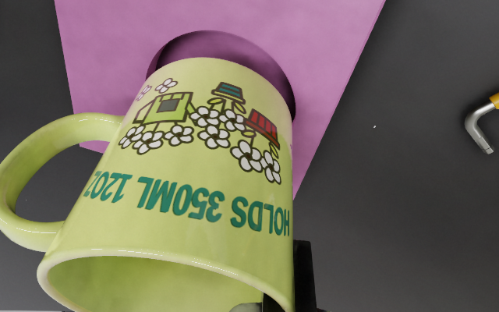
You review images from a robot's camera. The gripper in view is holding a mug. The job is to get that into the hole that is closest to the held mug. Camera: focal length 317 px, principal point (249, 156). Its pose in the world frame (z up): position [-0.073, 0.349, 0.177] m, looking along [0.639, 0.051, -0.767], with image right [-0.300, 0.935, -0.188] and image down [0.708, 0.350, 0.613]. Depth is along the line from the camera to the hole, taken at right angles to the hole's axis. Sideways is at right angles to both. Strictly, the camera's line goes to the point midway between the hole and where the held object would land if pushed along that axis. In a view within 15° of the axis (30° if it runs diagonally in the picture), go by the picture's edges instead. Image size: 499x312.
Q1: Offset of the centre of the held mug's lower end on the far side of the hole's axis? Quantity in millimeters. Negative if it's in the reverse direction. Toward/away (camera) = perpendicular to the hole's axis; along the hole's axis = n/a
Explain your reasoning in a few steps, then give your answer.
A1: Leading end at (215, 125), hole at (218, 109)
Gap along the axis ≈ 7.0 mm
Pushed straight in, it lands at (218, 118)
Its miss has a component of 7.8 px further from the camera
Scale that way ≈ 1.47 px/mm
Offset = 7.8 / 1.47 = 5.3 mm
Answer: 5.3
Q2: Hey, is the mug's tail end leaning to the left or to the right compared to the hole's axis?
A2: Right
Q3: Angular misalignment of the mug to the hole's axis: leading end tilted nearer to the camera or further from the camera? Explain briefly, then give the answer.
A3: If it were straight, the mug would be seen about 37° from end-on
It's seen about 43° from end-on
Its tail end leans 43 - 37 = 6° further from the camera, so its leading end points nearer to the camera
Answer: Nearer
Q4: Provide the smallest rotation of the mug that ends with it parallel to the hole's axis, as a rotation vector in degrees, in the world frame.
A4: [8, -6, 0]
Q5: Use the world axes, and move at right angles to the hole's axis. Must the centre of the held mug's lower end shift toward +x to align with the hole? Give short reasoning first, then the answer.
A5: Move to the right ≈ -2.4 mm, along [0.15, 0.99, 0.00]
Move further from the camera ≈ -5.3 mm, along [0.99, -0.15, 0.00]
x: -2.4 × 0.15 + -5.3 × 0.99 = -5.6 mm
Answer: No
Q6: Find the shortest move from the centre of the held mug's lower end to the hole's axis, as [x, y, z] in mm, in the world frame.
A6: [-5.6, -1.5, 0.0]
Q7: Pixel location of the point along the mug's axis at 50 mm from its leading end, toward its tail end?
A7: (196, 200)
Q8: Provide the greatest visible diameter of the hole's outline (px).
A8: 158 px
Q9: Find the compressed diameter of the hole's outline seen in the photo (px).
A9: 130 px
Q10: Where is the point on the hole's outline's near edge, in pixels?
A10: (252, 42)
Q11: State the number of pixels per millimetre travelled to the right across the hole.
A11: 1.8
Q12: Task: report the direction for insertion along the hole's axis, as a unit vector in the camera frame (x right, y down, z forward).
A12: [0.19, -0.61, 0.77]
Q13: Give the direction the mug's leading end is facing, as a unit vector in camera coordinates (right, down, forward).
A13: [0.09, -0.73, 0.68]
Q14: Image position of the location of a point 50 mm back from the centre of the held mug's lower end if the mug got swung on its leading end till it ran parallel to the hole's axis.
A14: (183, 187)
